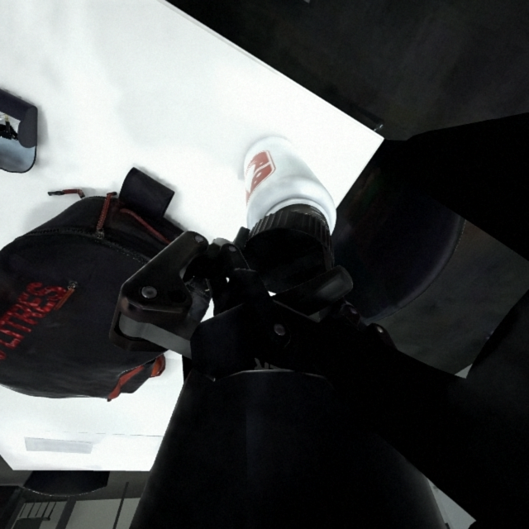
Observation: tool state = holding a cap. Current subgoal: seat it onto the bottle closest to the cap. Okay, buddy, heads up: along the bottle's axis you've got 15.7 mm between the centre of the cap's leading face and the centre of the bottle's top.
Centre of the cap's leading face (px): (289, 247)
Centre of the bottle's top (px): (298, 242)
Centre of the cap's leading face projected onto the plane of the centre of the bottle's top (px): (286, 237)
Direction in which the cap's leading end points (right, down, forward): [0.19, -0.68, 0.71]
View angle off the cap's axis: 39 degrees
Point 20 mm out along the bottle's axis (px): (303, 256)
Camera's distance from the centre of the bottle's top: 20.7 cm
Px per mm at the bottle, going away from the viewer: 0.9
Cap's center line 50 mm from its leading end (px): (280, 294)
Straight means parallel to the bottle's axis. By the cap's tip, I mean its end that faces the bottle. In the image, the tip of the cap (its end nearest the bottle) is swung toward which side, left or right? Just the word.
right
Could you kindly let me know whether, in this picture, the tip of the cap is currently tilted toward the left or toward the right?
The tip is tilted toward the right.
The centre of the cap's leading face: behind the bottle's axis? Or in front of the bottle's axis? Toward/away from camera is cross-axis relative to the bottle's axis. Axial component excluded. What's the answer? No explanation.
In front
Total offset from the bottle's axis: 12.8 mm
